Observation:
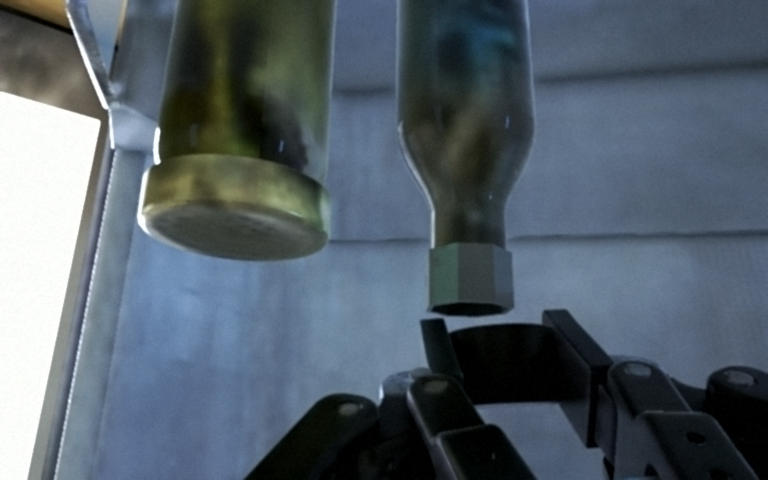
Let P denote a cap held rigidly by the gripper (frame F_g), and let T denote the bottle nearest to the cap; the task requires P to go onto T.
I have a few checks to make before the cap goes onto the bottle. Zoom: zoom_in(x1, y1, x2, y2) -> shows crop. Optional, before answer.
zoom_in(360, 240, 600, 480)
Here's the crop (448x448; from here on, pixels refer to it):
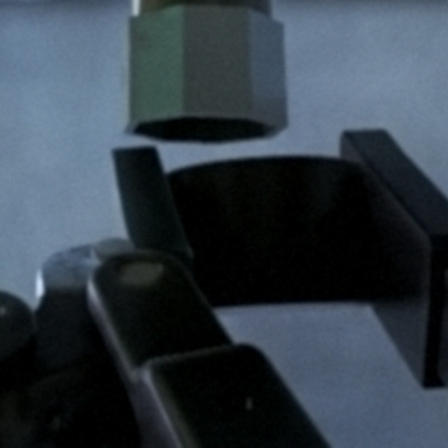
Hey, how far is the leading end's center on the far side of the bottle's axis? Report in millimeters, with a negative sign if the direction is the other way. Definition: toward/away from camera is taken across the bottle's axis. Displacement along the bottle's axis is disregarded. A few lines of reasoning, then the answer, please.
Leading end at [257, 172], bottle at [202, 131]
Gap along the axis ≈ 6.5 mm
Pushed straight on, it lands at [256, 130]
Its miss has a component of 0.1 px to the near side
Scale that way ≈ 1.2 px/mm
Offset = 0.1 / 1.2 = 0.1 mm
=> -0.1
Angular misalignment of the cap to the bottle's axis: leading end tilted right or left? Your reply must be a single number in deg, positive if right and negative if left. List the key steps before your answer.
Leading end at [257, 172]
20 mm back along its center line: [272, 310]
If it were straight, that would be at [263, 311]
The difference has a component of 8.1 px right
At about 7.05 px/mm, that's 8.1 / 7.05 = 1.1 mm
Its rear end leans asin(1.1 / 20) = 3° that way, so its leading end points left
=> -3
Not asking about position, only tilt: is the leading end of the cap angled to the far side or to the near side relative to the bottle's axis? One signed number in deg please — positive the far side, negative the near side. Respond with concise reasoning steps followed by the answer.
If it were straight, the cap would be seen about 82° from end-on
It's seen about 81° from end-on
Its rear end leans 82 - 81 = 1° to the near side, so its leading end points to the far side
=> 1
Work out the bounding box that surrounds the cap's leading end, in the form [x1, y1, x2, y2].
[155, 153, 363, 188]
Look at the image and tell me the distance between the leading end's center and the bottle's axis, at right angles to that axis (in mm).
8.0 mm
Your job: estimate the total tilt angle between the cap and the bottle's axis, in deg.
3°
